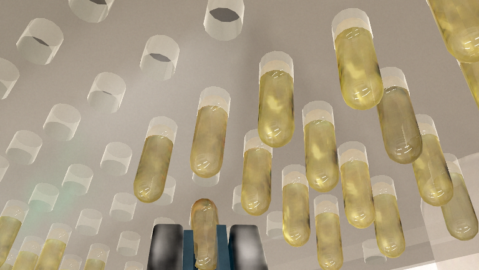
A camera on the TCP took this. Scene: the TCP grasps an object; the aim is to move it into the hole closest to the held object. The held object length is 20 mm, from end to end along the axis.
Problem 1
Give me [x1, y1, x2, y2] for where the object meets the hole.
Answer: [140, 110, 300, 270]
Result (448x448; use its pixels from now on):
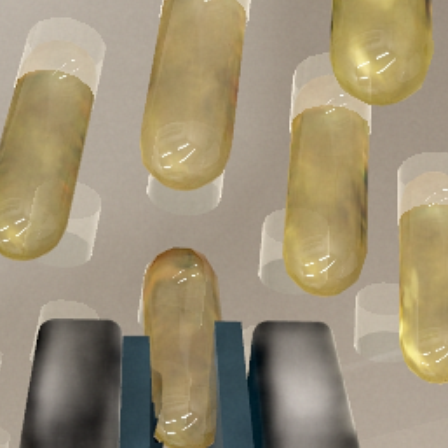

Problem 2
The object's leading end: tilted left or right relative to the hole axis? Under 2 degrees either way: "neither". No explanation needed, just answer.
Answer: Left

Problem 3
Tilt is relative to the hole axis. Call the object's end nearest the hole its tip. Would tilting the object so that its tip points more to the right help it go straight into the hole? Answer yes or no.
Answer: yes

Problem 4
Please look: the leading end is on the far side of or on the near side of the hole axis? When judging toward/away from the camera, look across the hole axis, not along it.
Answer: Far side

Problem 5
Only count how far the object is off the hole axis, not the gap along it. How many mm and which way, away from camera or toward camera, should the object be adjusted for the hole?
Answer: 2 mm toward the camera.

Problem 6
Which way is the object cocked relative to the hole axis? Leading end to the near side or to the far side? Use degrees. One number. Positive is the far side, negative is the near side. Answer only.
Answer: 18
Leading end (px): (178, 259)
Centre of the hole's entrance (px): (183, 194)
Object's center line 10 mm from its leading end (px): (184, 345)
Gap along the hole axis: 5 mm
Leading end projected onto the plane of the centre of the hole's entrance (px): (185, 208)
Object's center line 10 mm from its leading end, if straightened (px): (163, 369)
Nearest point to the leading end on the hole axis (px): (176, 246)
